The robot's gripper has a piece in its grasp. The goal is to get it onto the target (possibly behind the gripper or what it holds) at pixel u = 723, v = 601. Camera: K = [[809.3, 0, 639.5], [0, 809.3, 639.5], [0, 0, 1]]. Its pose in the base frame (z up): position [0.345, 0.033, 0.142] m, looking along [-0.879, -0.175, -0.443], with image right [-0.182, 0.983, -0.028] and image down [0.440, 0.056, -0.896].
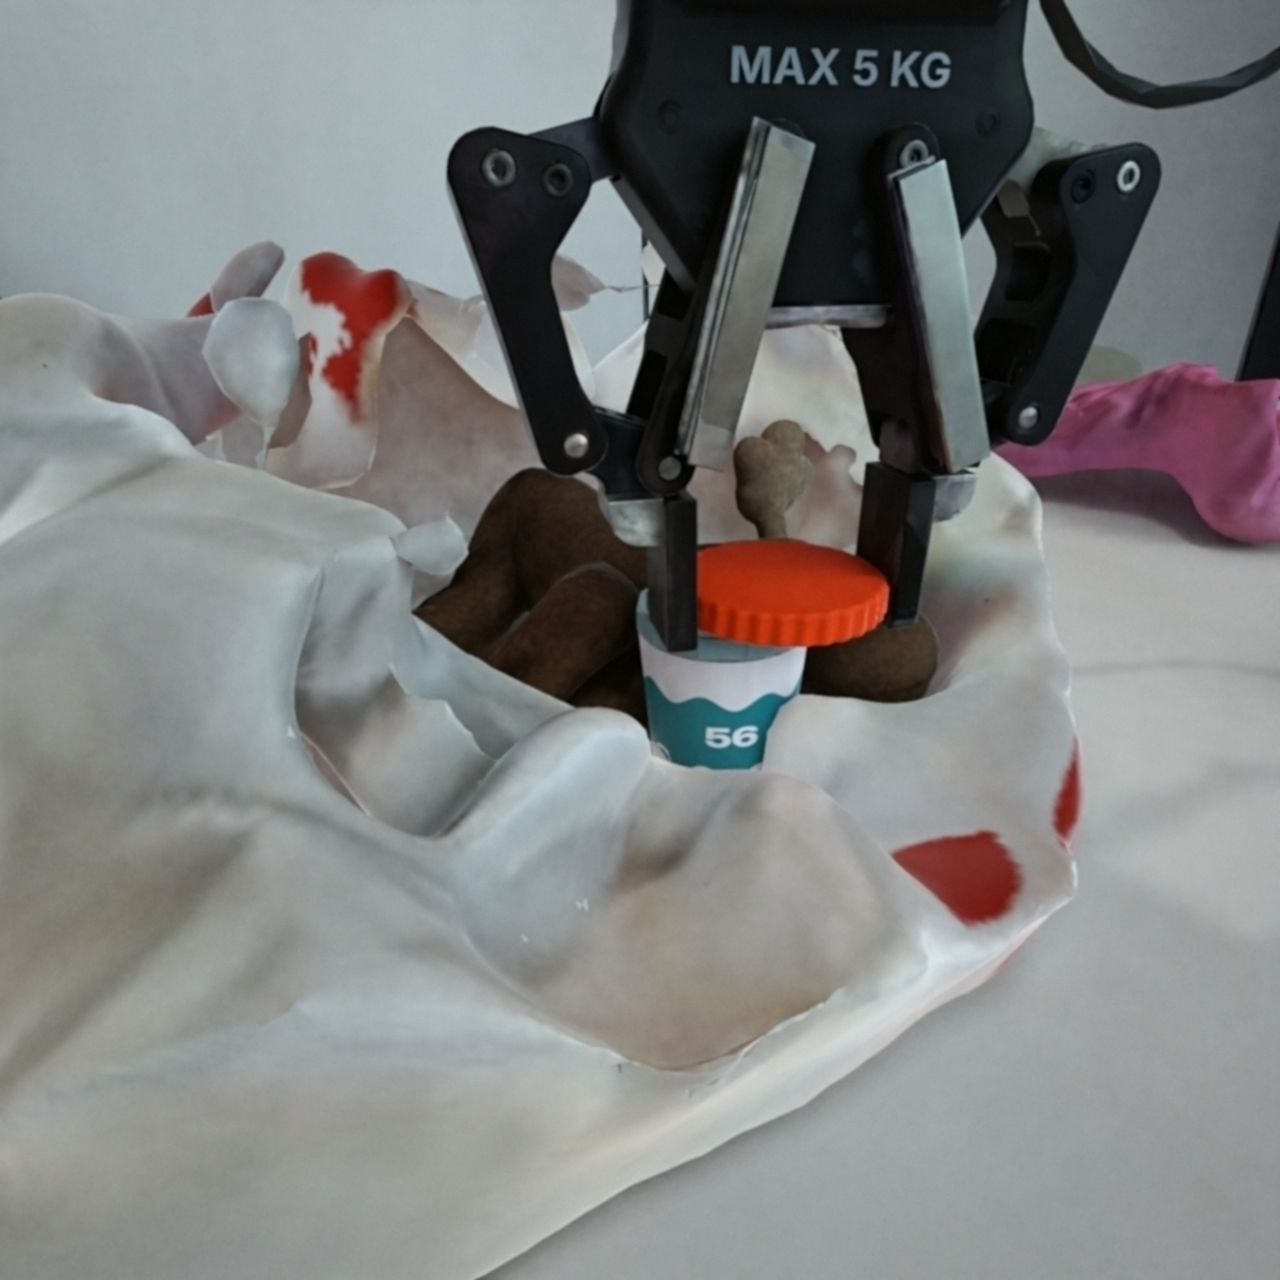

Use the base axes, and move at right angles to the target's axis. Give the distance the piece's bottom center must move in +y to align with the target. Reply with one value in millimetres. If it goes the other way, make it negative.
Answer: -14.0

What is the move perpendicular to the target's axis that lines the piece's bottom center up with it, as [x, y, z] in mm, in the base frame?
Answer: [-8.7, -14.0, 0.0]

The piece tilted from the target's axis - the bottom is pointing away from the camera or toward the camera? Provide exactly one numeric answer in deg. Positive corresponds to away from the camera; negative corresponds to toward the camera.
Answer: -1

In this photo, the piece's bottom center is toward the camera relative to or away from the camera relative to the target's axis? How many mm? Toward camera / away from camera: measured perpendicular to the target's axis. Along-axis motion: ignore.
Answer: toward, 9.4 mm

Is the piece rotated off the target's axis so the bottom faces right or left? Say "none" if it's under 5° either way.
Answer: none

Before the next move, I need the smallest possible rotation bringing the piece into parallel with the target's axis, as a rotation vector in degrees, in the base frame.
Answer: [0, 1, 0]

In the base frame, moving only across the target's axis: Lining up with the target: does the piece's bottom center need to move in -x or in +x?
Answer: -x
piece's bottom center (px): x=776, y=602
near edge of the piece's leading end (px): x=778, y=649
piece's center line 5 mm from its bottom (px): x=777, y=584
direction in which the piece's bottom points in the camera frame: [0.02, 0.90, 0.43]

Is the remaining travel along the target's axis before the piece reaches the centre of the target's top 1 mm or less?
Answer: no
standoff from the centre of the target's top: 4.2 mm
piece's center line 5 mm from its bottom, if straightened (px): x=777, y=584
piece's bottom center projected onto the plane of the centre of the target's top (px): x=775, y=618
